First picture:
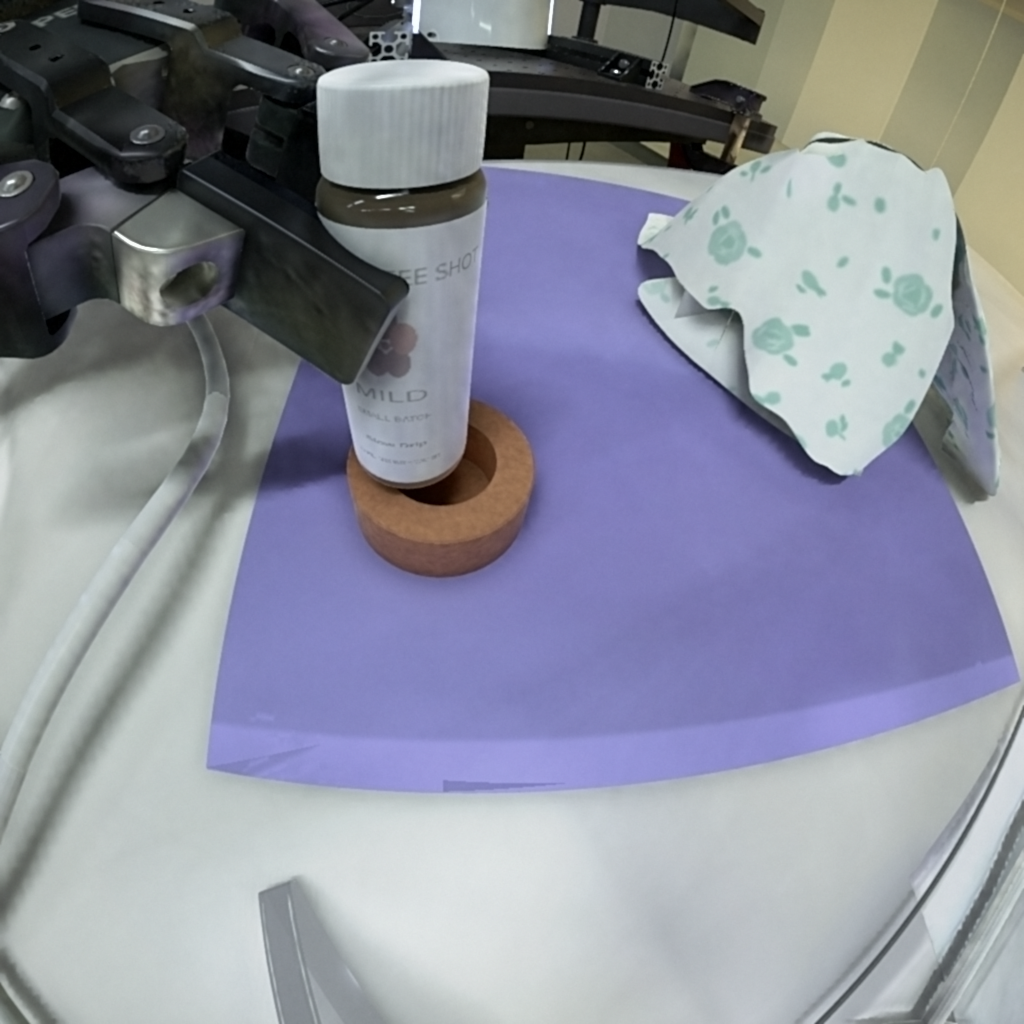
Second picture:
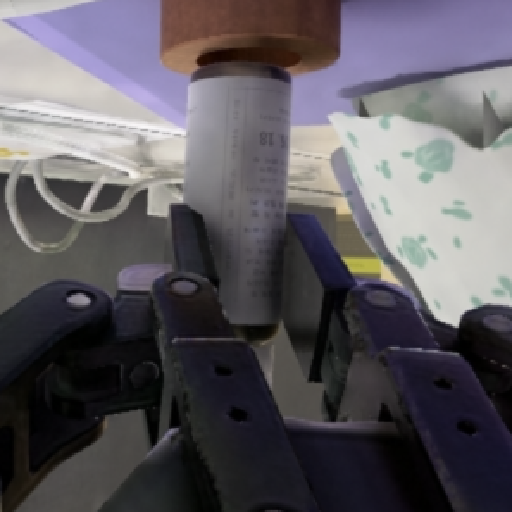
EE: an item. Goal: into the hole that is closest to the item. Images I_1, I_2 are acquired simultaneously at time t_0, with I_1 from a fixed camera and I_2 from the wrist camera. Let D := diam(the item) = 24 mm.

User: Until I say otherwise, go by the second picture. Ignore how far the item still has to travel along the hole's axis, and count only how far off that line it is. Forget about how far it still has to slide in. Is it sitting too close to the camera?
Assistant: Yes
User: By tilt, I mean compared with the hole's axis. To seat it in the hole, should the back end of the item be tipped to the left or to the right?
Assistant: right
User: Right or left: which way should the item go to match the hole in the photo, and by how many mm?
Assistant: Right, 2 mm
